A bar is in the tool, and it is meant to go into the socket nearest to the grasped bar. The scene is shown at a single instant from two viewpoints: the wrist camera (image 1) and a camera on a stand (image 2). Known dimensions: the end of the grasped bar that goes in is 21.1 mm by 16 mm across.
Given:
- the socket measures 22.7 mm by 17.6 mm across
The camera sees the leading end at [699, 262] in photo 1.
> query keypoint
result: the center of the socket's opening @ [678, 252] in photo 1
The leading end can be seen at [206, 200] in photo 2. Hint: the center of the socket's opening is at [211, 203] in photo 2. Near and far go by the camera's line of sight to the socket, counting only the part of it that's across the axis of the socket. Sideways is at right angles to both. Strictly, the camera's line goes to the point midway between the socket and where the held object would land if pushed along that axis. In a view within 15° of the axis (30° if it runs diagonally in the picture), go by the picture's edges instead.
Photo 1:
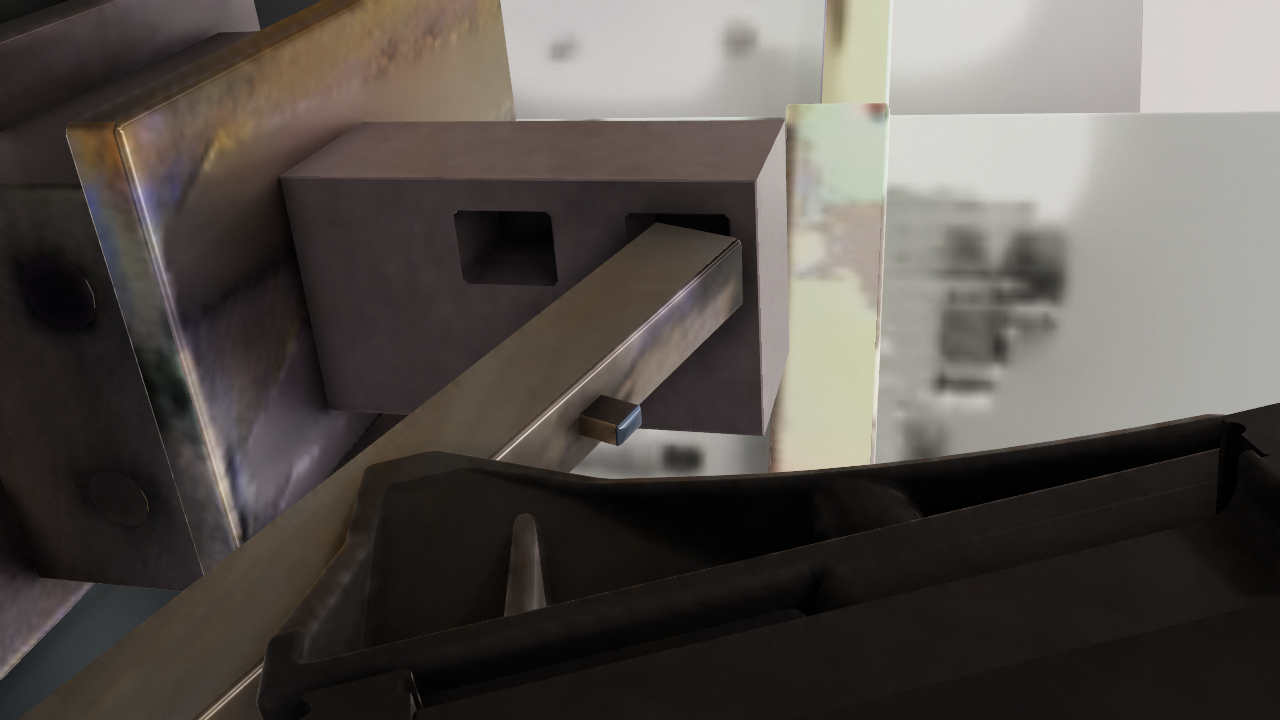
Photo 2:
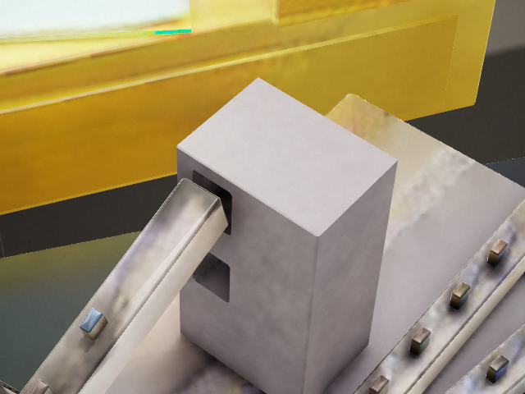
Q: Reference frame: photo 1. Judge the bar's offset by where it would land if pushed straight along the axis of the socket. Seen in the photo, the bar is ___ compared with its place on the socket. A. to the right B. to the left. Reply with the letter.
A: A

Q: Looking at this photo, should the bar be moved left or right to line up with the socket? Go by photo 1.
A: It should be moved left.

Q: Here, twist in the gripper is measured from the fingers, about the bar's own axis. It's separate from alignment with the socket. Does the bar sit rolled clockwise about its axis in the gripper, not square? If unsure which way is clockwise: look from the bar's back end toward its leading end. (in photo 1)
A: Yes

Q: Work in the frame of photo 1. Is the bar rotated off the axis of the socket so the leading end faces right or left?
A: Right

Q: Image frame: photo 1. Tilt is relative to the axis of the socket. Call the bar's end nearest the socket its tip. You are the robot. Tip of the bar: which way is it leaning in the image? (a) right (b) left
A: a

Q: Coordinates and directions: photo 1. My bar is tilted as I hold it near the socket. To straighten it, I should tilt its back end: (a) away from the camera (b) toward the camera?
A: b

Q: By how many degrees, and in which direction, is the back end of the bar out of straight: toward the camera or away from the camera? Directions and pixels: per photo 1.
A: 11.6°, away from the camera

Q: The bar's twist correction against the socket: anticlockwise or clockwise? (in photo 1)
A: The twist correction is anticlockwise.

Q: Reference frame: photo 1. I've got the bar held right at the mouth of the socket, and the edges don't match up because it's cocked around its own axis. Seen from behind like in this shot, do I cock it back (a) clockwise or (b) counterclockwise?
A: b

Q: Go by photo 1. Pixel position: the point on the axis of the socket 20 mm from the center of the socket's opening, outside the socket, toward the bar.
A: [657, 289]

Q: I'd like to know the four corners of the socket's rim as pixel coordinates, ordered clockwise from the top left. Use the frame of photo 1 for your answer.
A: [624, 212], [729, 214], [732, 291], [630, 288]

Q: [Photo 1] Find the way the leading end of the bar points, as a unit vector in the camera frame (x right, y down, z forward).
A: [0.51, -0.47, 0.72]

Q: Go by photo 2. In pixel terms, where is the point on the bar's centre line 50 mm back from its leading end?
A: [119, 317]

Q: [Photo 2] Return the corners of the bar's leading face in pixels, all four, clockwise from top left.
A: [183, 175], [221, 197], [230, 224], [192, 202]

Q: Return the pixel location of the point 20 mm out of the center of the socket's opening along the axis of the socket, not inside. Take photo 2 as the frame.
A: [173, 237]

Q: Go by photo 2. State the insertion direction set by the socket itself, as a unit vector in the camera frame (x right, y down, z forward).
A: [0.63, -0.57, 0.52]

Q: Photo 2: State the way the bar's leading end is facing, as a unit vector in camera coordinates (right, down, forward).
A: [0.56, -0.77, 0.30]

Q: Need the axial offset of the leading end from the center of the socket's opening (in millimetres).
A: 3.5 mm

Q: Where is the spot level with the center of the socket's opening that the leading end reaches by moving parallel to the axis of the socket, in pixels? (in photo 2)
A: [213, 194]

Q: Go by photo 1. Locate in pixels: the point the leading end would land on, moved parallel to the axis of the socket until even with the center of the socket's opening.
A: [702, 256]

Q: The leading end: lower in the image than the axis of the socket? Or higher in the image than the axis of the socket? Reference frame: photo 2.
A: Higher
